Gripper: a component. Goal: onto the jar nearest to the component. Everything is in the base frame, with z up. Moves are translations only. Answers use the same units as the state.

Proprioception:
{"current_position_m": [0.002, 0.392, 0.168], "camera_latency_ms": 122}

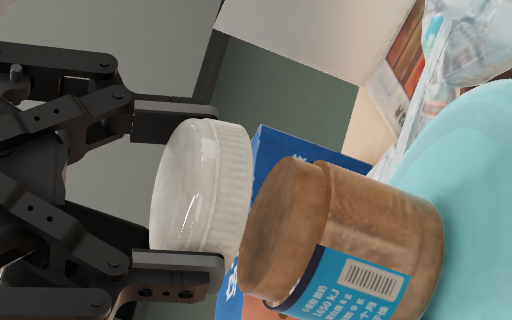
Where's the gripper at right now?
[0.002, 0.392, 0.168]
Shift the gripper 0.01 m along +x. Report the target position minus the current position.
[0.010, 0.000, 0.000]
